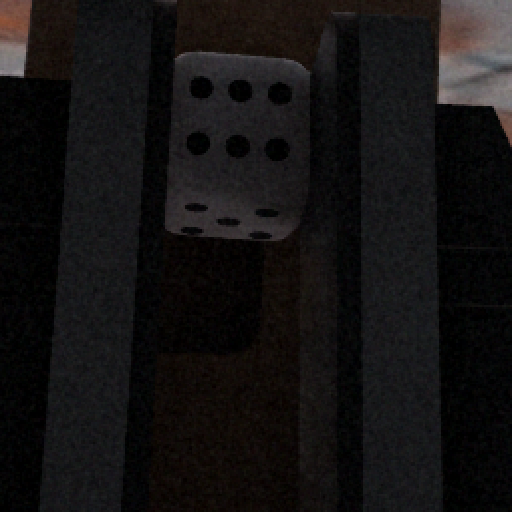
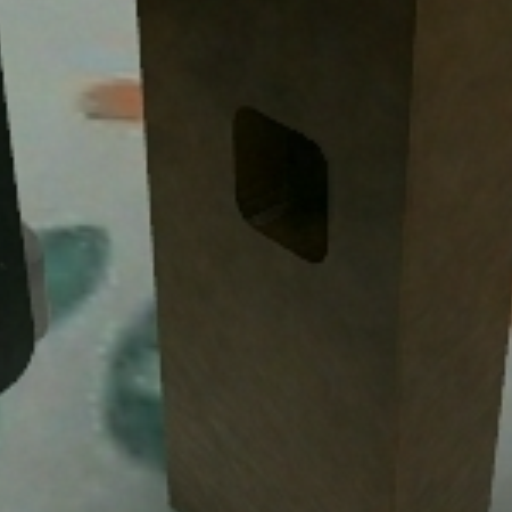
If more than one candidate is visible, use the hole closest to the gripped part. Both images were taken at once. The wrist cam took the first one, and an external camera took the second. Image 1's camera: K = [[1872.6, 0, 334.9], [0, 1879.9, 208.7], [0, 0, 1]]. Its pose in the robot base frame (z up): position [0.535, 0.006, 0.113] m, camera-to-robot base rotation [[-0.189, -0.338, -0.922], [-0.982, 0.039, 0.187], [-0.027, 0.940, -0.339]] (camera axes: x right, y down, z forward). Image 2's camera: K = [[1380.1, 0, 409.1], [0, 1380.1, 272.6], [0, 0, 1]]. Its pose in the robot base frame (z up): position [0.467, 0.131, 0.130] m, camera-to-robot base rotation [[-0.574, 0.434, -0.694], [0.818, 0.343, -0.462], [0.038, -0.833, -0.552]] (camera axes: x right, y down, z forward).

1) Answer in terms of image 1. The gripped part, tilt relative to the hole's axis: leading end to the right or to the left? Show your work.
Leading end at (226, 175)
10 mm back along its center line: (236, 129)
If it were straight, that would be at (214, 128)
The difference has a component of 20.7 px to the right
At about 13.22 px/mm, that's 20.7 / 13.22 = 1.6 mm
Its back end leans asin(1.6 / 10) = 9° that way, so its leading end points to the left
Final answer: Left

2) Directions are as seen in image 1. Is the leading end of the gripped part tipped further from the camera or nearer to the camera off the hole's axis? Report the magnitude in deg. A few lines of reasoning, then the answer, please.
Leading end at (226, 175)
10 mm back along its center line: (236, 129)
If it were straight, that would be at (214, 128)
The difference has a component of 6.9 px nearer to the camera
At about 12.23 px/mm, that's 6.9 / 12.23 = 0.6 mm
Its back end leans asin(0.6 / 10) = 3° that way, so its leading end points further from the camera
Final answer: 3 deg further
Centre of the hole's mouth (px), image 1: (186, 278)
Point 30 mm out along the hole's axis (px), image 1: (144, 160)
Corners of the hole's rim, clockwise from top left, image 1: (116, 203), (267, 208), (258, 355), (103, 349)
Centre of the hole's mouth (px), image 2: (279, 185)
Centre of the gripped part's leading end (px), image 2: (29, 260)
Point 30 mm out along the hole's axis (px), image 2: (21, 301)
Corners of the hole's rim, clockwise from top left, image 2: (232, 97), (329, 149), (327, 274), (235, 217)
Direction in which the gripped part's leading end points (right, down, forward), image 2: [0.80, -0.30, 0.51]
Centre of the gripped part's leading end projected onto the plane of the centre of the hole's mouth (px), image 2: (240, 169)
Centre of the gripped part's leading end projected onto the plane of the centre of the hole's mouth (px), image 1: (251, 272)
